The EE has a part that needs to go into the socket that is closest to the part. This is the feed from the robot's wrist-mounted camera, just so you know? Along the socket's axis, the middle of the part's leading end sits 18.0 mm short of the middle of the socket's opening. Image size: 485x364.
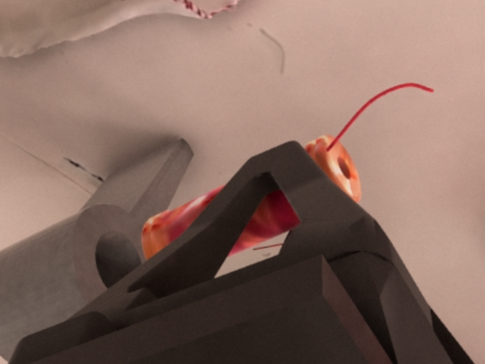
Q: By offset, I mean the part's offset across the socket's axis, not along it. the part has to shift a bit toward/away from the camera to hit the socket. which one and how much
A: away, 4 mm

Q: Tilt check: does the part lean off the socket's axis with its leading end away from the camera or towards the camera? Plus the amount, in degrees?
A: 0 degrees

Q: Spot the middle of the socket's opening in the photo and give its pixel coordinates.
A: (120, 265)

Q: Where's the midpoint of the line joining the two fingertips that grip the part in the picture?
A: (299, 181)

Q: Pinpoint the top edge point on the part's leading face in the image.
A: (148, 218)

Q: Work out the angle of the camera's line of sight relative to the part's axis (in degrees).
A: 56 degrees

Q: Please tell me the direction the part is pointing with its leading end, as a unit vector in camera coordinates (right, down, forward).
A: [-0.82, 0.44, 0.36]

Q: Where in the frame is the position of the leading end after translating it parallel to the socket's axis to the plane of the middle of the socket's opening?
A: (113, 271)

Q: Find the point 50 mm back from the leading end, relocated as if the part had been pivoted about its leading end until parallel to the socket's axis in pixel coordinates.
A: (312, 183)

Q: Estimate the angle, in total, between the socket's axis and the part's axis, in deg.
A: 1 degree
